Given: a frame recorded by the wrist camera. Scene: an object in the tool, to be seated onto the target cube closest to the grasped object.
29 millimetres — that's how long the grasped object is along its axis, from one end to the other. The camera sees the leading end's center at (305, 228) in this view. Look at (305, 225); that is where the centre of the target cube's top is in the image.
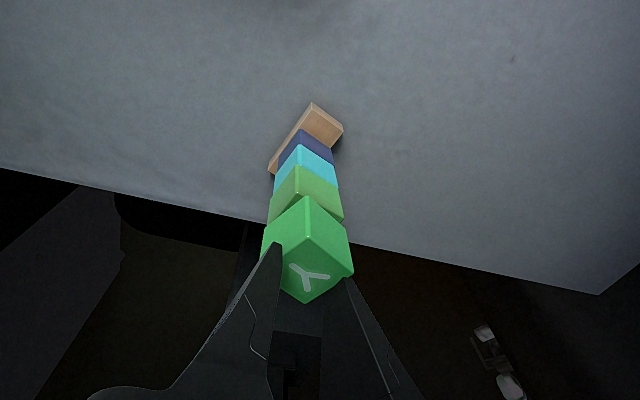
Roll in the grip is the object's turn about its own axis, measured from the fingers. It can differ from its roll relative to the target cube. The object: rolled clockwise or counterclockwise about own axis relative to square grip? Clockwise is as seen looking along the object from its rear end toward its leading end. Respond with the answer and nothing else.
clockwise
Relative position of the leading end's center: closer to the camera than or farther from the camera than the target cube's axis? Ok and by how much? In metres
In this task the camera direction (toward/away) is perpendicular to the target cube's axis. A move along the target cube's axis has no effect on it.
farther, 0.0004 m
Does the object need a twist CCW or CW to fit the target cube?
It needs a 13° twist CCW.
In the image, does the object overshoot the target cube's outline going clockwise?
Yes.
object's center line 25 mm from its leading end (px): (306, 266)
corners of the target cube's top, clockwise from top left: (296, 190), (346, 218), (312, 254), (264, 232)
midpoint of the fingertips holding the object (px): (302, 263)
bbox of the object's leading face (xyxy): [262, 193, 347, 259]
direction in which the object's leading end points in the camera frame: [-0.06, -0.55, 0.83]
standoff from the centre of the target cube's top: 0.0021 m
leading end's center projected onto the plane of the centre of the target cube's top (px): (305, 226)
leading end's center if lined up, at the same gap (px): (305, 228)
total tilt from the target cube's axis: 1°
